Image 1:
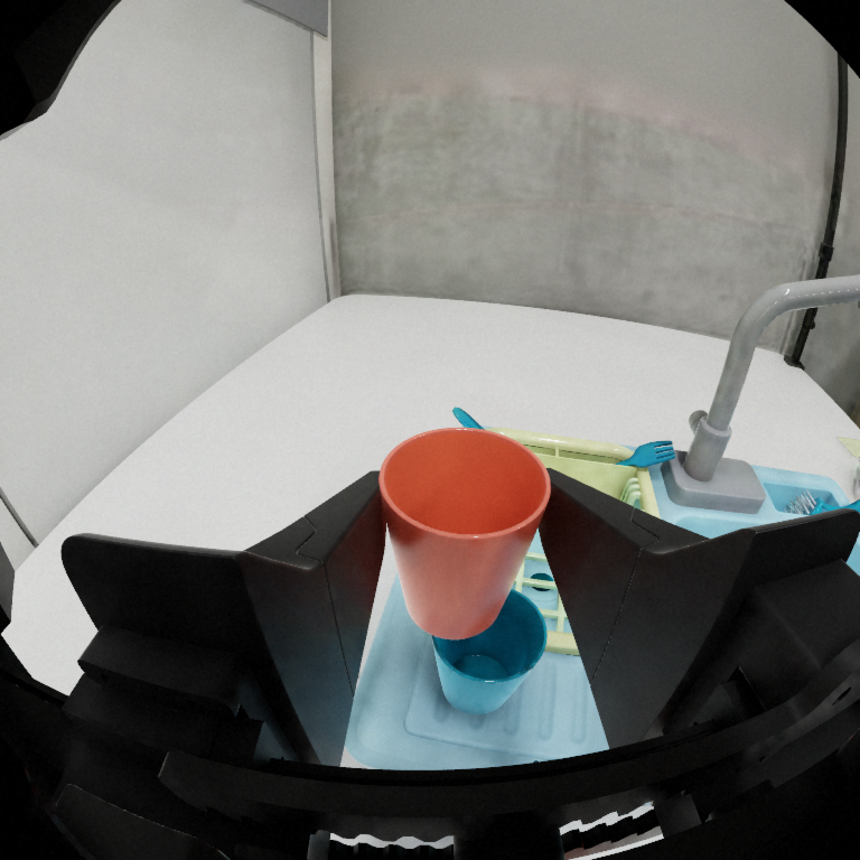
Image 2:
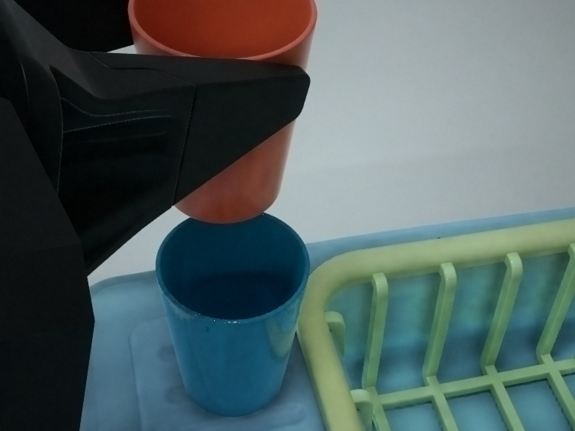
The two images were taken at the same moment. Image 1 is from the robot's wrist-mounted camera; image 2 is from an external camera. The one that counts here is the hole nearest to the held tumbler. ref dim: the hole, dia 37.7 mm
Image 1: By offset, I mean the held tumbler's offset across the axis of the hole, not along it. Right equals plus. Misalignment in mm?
-13.7 mm

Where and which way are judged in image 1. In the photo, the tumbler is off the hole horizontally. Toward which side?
The left side

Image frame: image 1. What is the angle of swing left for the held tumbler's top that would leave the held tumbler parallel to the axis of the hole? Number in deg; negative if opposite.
1

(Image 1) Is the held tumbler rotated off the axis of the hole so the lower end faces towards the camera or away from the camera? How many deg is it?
1 degree towards

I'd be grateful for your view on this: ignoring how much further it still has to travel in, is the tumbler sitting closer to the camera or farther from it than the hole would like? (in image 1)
farther

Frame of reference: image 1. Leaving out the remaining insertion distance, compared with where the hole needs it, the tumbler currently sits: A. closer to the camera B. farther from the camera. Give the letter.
B
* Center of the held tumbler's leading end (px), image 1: (453, 599)
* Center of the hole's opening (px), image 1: (490, 630)
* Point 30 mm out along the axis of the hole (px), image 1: (500, 581)
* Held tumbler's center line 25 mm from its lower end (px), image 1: (458, 550)
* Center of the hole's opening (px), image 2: (233, 261)
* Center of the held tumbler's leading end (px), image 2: (222, 182)
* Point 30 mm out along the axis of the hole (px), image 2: (232, 178)
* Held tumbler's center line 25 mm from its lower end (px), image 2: (222, 107)
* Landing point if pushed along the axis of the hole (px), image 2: (223, 224)
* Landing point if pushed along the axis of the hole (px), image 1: (451, 623)

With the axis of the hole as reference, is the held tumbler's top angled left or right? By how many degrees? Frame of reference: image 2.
1 degree right
